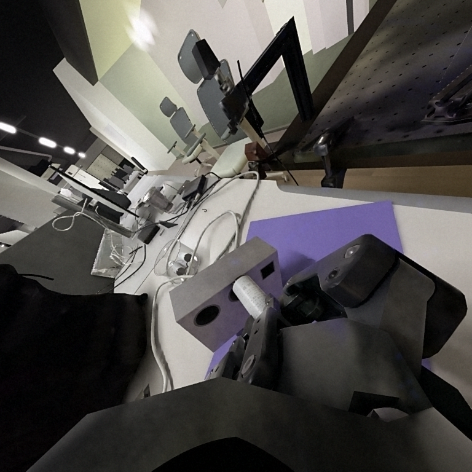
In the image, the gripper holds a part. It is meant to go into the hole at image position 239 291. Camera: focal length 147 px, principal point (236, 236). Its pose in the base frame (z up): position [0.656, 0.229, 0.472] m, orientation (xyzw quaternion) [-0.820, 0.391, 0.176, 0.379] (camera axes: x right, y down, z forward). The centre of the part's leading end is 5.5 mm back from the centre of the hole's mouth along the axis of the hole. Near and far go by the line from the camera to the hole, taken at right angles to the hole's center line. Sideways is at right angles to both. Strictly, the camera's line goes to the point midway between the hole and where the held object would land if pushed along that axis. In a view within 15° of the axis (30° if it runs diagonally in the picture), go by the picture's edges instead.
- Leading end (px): (240, 282)
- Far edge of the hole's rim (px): (243, 296)
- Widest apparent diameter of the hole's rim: 23 px
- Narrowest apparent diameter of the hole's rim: 13 px
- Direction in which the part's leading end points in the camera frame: [-0.51, -0.40, 0.76]
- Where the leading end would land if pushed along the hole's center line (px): (237, 279)

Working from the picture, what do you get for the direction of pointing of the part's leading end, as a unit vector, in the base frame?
[0.00, 1.00, 0.00]

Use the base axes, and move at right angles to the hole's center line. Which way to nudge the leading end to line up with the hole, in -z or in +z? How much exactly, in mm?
18.7 mm -z

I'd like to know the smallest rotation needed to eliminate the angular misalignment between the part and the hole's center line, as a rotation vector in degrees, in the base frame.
[0, 0, 0]

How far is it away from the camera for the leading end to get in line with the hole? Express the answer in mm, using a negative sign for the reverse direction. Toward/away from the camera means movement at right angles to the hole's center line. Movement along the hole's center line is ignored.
+21.5

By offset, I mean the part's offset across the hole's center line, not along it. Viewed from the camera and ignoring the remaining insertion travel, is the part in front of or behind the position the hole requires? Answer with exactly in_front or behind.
in_front
